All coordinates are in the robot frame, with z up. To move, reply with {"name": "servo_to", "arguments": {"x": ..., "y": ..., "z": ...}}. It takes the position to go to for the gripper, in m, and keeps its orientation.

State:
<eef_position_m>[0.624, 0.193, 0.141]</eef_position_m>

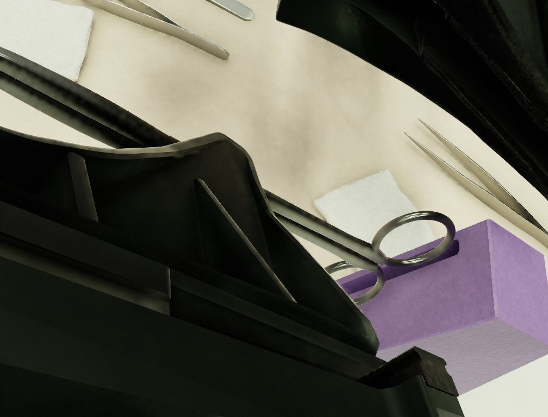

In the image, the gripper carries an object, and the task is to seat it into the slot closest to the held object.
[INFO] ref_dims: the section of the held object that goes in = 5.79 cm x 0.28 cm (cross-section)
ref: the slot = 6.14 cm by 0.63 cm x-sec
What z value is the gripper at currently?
0.141 m
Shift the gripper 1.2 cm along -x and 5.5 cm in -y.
{"name": "servo_to", "arguments": {"x": 0.612, "y": 0.138, "z": 0.141}}
